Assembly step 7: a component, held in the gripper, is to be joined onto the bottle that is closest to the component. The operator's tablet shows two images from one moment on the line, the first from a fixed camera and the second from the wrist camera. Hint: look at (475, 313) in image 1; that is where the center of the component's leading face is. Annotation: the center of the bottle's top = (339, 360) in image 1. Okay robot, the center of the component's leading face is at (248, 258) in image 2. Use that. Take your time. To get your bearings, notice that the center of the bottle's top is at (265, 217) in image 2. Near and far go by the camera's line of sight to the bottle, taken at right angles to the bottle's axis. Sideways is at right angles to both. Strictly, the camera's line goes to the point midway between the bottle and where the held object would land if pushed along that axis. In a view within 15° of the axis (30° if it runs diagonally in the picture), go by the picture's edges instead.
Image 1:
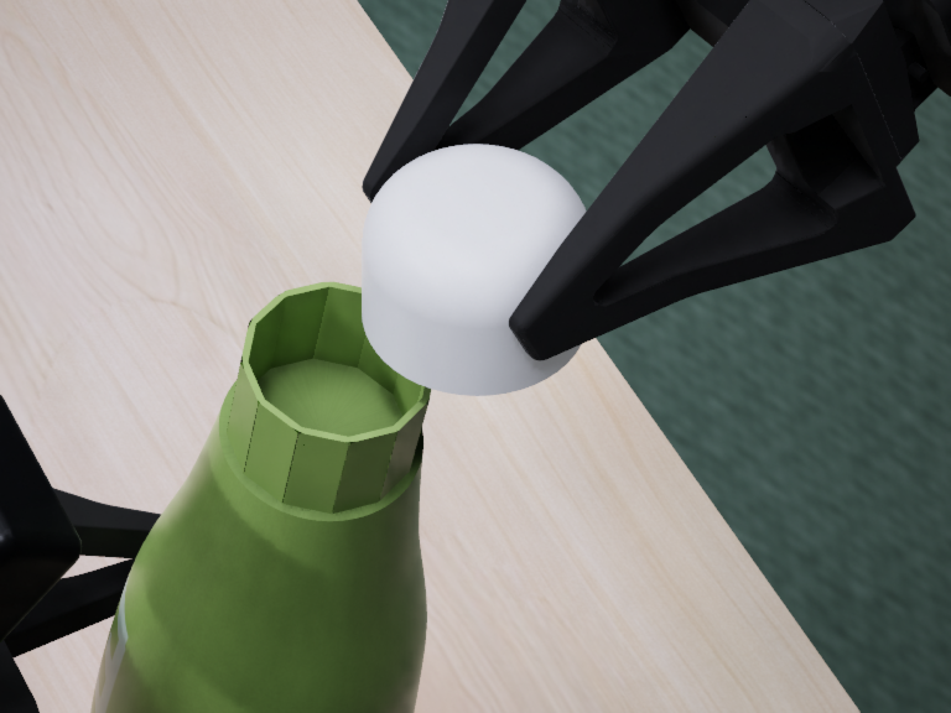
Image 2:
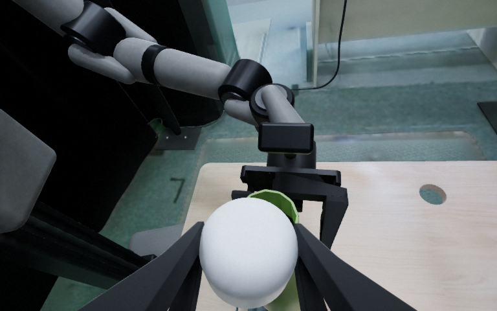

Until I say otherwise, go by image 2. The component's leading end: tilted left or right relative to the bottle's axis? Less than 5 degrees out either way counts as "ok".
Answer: Left
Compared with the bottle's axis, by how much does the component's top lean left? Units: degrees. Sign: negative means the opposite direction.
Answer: -12
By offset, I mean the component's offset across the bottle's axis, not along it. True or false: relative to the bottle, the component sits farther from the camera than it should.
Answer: False
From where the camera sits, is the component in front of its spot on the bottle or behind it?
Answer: in front
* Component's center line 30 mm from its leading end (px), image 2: (249, 234)
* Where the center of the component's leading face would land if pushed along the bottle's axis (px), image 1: (467, 339)
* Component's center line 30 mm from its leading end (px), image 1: (478, 199)
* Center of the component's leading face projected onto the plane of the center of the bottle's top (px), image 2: (251, 262)
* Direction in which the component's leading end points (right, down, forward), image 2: [-0.02, 0.64, 0.77]
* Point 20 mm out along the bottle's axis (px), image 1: (355, 298)
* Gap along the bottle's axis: 9 mm
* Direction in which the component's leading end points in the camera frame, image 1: [-0.02, 0.69, 0.72]
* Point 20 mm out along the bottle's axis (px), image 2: (261, 201)
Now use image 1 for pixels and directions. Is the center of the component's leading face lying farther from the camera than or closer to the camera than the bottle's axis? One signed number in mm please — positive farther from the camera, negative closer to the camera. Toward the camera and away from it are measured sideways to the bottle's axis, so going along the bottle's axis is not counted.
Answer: 13
